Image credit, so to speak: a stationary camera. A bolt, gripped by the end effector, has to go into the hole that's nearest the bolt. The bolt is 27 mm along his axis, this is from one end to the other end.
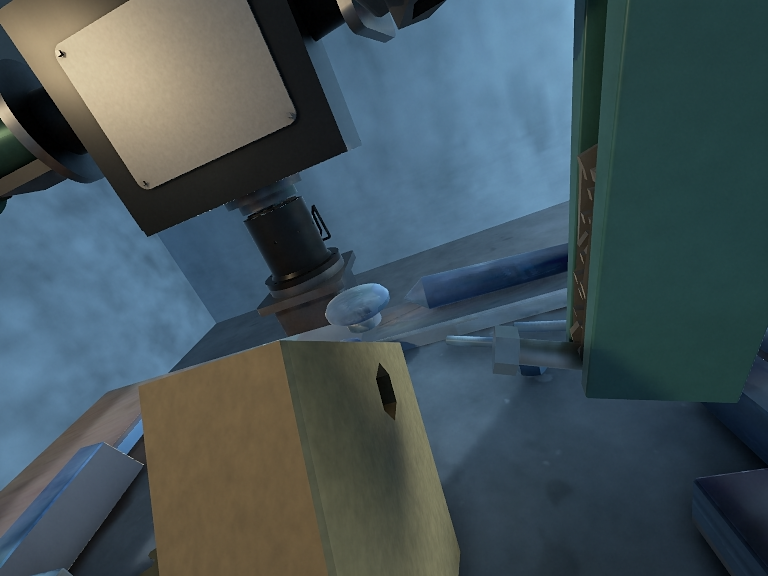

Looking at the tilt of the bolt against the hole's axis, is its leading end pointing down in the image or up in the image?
Up
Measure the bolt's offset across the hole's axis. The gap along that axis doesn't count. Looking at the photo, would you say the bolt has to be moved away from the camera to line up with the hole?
No
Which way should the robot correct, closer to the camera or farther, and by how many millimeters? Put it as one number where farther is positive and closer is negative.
-6.7 mm
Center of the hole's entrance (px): [386, 391]
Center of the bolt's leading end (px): [493, 349]
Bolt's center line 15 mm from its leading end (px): [563, 355]
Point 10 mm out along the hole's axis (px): [428, 379]
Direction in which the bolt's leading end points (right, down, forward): [-0.97, -0.05, 0.24]
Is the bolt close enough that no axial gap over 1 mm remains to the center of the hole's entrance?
No
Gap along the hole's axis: 25.7 mm
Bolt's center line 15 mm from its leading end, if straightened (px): [559, 330]
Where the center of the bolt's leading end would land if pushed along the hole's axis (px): [391, 377]
